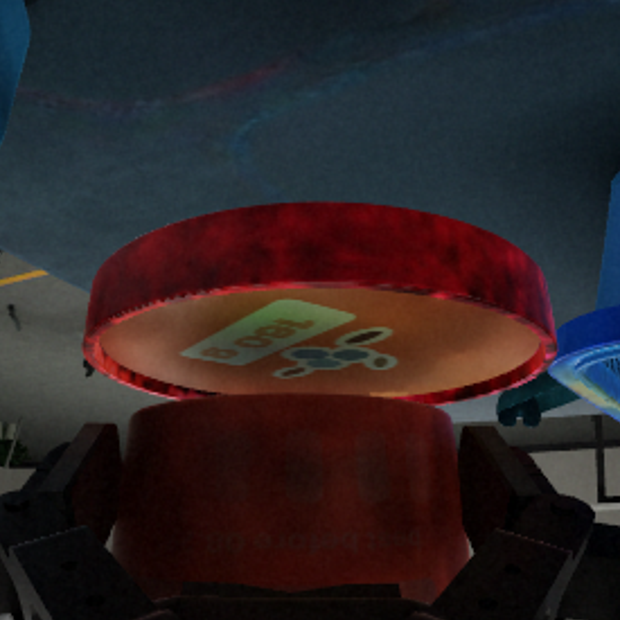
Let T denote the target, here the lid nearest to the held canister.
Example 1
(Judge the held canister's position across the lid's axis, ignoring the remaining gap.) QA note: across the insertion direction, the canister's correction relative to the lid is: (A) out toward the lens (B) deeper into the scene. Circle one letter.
A

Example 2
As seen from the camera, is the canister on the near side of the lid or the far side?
far

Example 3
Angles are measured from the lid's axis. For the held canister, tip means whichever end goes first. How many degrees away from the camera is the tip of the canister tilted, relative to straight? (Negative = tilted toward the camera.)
-2°

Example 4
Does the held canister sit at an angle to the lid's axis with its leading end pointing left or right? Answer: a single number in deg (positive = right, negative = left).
-1
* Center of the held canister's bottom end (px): (290, 420)
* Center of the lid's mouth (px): (319, 370)
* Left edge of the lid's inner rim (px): (103, 369)
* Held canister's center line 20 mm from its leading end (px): (290, 497)
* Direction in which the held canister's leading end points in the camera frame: [0.01, -0.98, 0.17]
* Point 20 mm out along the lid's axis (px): (319, 451)
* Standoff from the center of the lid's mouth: 10.7 mm
